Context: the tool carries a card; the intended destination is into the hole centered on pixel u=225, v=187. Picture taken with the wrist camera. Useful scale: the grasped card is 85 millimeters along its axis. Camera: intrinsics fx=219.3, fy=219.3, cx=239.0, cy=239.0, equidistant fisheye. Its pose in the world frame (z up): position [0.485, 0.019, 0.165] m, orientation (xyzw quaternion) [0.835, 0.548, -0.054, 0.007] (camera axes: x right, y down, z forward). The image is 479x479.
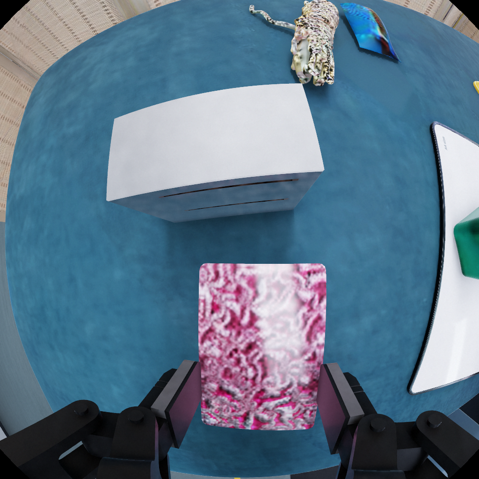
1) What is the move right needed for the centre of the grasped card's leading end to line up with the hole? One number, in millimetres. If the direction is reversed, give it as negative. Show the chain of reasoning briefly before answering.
Leading end at [262, 263], hole at [225, 187]
Gap along the axis ≈ 34.1 mm
Pushed straight in, it lands at [255, 187]
Its miss has a component of 29.4 px right
Scale that way ≈ 2.29 px/mm
Offset = 29.4 / 2.29 = 12.8 mm
=> -12.8
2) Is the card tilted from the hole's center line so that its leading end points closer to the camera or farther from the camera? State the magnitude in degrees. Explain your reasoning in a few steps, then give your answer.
Leading end at [262, 263]
50 mm back along its center line: [260, 372]
If it were straight, that would be at [270, 366]
The difference has a component of 6.3 px closer to the camera
At about 1.05 px/mm, that's 6.3 / 1.05 = 6.0 mm
Its rear end leans asin(6.0 / 50) = 7° that way, so its leading end points farther from the camera
=> farther, 7°
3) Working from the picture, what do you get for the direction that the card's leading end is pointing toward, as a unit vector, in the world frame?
[-0.91, 0.40, -0.13]
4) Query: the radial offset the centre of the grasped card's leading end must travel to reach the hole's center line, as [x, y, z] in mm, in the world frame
[-3.8, -11.9, 6.1]
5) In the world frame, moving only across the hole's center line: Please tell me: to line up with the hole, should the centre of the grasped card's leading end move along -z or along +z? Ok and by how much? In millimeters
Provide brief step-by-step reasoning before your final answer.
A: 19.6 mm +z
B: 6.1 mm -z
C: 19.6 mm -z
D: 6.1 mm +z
Move right ≈ -12.9 mm, along [0.31, 0.95, -0.06]
Move farther from the camera ≈ -5.3 mm, along [-0.02, -0.06, -1.00]
z: -12.9 × -0.06 + -5.3 × -1.0 = 6.1 mm
=> D
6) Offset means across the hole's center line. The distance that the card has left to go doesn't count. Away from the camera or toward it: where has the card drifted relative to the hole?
Away from it
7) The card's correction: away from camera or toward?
Toward the camera.
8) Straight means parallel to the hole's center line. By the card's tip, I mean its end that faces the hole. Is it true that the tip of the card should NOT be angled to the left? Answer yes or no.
no
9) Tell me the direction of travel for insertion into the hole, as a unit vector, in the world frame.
[-0.95, 0.31, 0.00]
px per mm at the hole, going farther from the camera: 0.7
